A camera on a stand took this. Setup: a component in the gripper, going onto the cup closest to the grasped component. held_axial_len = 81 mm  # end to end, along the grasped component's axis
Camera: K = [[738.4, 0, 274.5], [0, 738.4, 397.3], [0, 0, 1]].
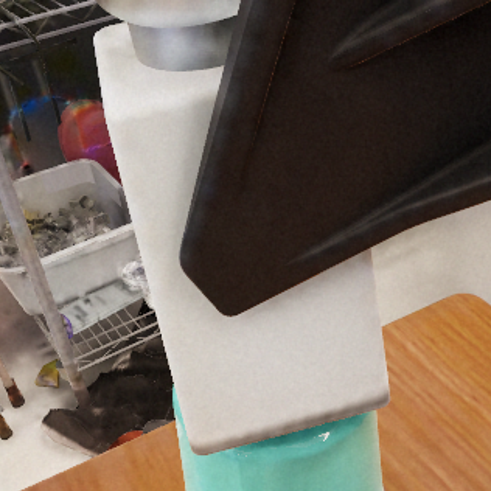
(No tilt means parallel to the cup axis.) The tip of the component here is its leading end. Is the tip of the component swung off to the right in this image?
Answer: Yes.

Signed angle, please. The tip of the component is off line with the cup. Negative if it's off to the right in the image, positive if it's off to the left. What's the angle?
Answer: -3°
